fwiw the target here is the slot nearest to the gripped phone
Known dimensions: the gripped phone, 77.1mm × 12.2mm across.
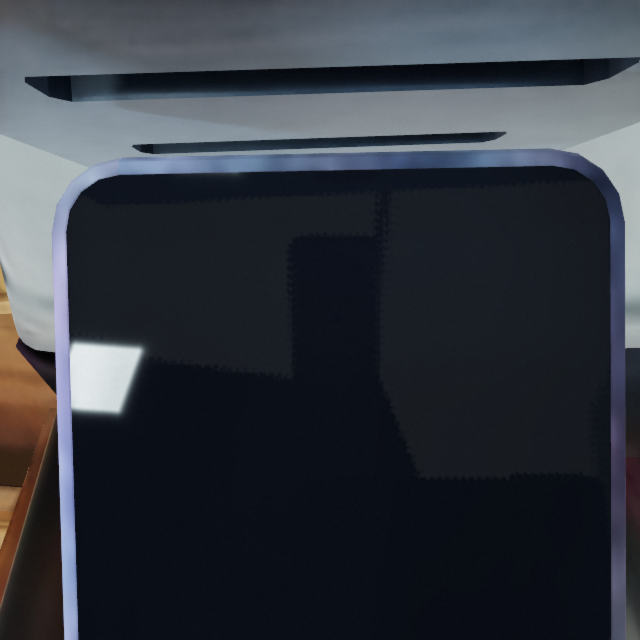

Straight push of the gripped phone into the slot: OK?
Not yet. Swing the gripped phone's rear end 4.4° to the far side, pivoting on its leading end. Twist it 2.9° clockwise, as seen from its rear end. Then guide it straight in.
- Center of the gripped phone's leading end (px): (334, 158)
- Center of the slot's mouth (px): (333, 81)
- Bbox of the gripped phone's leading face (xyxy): [80, 143, 592, 171]
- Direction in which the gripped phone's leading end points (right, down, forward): [-0.02, -1.00, -0.03]
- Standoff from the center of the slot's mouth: 10.2 mm
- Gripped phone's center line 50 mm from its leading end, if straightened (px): (347, 504)
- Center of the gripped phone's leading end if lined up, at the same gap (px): (336, 157)
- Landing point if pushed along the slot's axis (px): (331, 82)
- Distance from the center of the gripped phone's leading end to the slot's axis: 0.9 mm
